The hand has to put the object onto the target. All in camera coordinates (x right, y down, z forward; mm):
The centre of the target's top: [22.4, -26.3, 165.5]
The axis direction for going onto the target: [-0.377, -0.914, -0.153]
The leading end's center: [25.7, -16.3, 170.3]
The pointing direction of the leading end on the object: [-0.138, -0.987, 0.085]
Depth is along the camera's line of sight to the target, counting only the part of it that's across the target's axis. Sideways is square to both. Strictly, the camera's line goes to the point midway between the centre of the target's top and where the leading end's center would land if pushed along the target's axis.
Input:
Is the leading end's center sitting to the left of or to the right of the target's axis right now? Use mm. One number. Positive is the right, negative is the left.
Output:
-1.3
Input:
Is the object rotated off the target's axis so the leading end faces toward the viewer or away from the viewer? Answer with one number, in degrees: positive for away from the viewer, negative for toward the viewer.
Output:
16
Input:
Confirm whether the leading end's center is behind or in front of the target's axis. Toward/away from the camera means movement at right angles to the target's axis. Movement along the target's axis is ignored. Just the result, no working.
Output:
behind
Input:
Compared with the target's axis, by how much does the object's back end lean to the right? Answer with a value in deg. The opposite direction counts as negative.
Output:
-12
